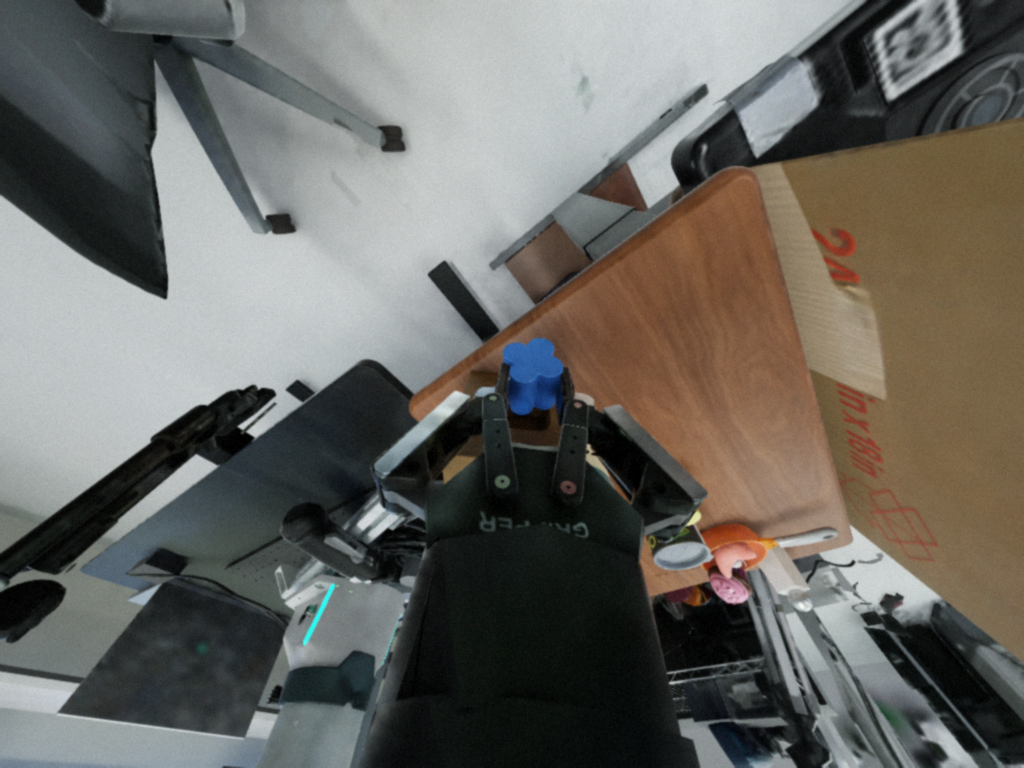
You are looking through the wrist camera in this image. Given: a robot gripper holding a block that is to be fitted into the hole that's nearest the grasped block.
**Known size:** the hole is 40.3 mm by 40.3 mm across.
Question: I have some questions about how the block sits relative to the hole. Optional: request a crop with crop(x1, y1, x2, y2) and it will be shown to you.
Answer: crop(460, 310, 600, 450)
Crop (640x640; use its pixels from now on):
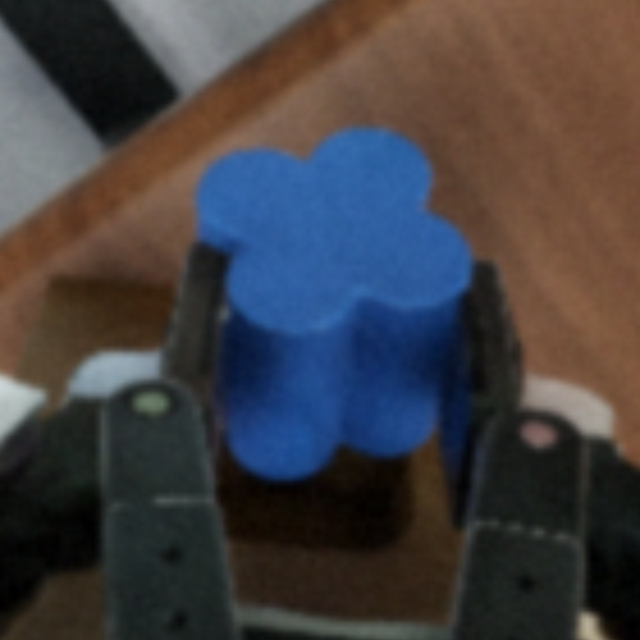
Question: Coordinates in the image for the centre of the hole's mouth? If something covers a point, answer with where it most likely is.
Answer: [297, 466]
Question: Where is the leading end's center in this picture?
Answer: [316, 380]
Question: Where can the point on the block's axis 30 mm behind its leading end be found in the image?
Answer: [327, 265]
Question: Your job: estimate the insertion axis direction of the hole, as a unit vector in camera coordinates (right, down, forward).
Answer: [-0.05, 0.82, 0.57]
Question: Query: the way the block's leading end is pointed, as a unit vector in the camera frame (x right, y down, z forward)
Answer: [-0.01, 0.59, 0.81]
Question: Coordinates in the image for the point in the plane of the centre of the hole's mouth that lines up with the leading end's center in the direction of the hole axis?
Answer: [307, 467]
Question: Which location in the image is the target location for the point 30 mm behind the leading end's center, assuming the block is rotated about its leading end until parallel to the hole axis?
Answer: [332, 223]
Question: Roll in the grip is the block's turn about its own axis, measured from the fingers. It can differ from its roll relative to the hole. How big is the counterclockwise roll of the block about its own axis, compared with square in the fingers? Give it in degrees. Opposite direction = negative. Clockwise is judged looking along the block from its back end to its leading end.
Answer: 20
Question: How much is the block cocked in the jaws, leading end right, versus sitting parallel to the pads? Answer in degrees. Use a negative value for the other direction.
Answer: 1
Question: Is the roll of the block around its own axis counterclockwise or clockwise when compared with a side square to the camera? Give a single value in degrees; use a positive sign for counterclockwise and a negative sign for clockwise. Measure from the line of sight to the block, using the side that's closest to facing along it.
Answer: 22
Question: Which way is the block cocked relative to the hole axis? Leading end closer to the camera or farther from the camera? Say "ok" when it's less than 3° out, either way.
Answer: Farther
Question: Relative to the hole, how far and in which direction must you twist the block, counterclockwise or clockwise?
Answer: Twist it 20° clockwise.
